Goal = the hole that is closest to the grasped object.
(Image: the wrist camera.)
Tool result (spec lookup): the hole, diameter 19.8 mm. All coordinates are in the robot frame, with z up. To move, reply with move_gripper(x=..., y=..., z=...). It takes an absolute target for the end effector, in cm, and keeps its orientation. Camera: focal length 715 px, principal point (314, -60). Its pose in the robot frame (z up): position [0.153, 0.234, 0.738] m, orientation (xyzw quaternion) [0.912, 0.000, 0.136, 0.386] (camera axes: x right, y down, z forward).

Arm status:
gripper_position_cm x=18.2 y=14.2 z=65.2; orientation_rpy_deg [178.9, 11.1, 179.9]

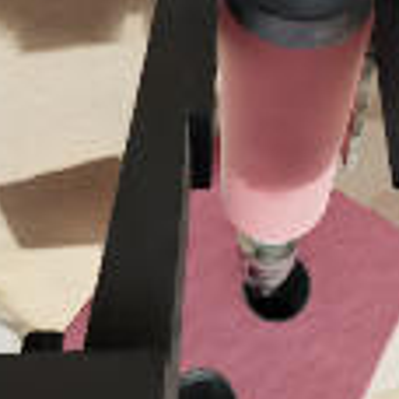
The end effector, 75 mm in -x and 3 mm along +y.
move_gripper(x=10.7, y=14.5, z=65.2)
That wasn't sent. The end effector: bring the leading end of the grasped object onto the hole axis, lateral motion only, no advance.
move_gripper(x=18.6, y=14.2, z=65.5)
